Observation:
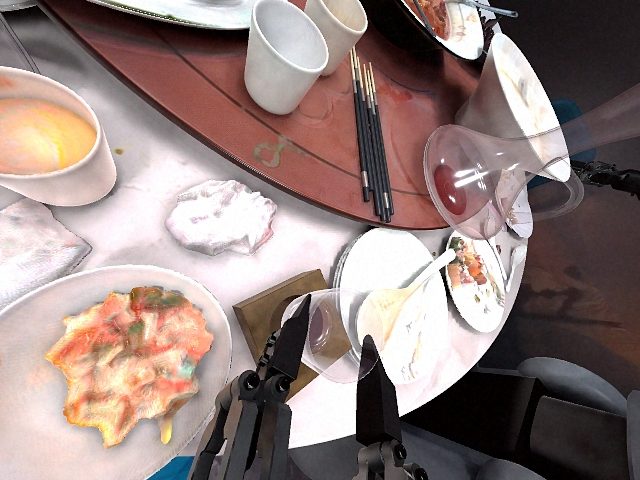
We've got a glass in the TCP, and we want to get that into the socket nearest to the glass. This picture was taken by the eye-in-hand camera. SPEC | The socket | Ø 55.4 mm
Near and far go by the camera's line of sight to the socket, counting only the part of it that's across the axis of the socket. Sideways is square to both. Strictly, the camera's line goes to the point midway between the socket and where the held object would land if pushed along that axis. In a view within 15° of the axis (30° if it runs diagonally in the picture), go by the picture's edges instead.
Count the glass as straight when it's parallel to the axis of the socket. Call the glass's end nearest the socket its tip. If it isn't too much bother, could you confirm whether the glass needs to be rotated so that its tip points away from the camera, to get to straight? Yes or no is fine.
No

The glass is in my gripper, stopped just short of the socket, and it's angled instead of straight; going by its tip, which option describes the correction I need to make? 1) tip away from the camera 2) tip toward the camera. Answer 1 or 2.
2

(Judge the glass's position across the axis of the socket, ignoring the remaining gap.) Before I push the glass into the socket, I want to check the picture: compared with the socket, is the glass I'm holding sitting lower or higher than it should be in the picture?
higher

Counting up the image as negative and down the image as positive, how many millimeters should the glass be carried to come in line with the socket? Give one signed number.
+2.7 mm

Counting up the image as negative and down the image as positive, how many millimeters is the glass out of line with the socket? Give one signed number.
-2.7 mm
